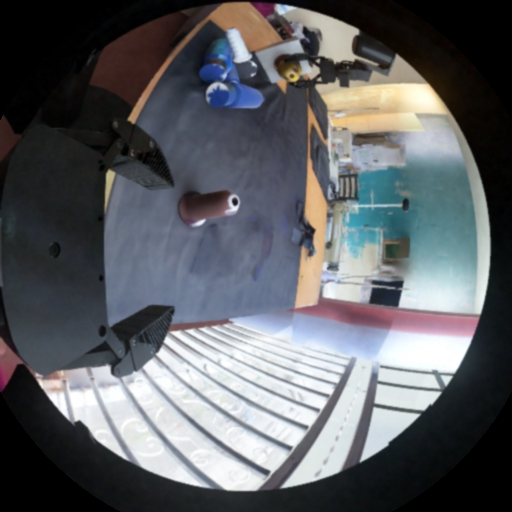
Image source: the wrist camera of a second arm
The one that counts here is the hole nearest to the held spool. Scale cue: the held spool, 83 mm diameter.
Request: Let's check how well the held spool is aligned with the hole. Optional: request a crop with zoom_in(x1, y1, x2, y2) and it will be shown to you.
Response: zoom_in(240, 10, 340, 110)
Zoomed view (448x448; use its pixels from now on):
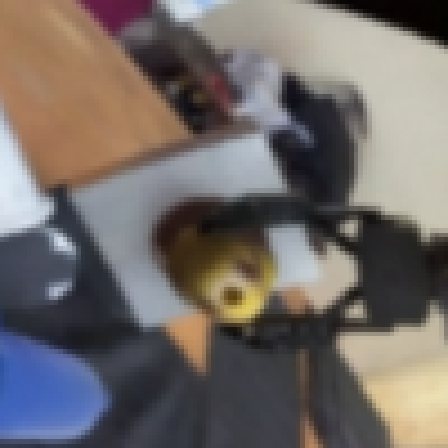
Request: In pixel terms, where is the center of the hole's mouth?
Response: [210, 245]
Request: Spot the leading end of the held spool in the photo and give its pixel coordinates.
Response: [221, 268]
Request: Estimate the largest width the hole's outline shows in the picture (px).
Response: 108
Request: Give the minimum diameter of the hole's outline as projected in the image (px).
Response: 88
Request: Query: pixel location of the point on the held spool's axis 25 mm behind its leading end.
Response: [224, 275]
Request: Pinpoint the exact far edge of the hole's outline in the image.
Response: [223, 288]
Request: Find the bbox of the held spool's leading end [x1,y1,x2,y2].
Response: [166, 221, 275, 313]
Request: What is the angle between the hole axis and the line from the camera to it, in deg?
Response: 18
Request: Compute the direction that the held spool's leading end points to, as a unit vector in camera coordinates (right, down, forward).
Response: [0.05, -0.92, 0.39]
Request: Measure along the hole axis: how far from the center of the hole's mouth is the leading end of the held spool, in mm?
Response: Unclear at this size: about 0 to 55 mm. A closer look would help.
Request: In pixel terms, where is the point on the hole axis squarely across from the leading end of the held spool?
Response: [213, 256]
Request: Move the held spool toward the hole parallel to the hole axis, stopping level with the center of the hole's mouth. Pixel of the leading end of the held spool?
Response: [217, 256]
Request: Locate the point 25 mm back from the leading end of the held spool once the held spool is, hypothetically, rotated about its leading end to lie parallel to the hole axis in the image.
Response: [224, 277]
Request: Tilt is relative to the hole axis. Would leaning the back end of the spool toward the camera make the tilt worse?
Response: Yes
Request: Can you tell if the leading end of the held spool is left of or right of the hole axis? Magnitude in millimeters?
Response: Can't tell exactly from this view: probably between 4.0 mm left and 11.0 mm right. I'd look again from closer, or from another side.
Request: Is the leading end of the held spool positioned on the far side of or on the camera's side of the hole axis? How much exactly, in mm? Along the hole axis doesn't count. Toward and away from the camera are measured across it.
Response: Can't tell exactly from this view: probably between 2.0 mm to the camera's side and 15.0 mm to the far side. A closer look or another angle would help.
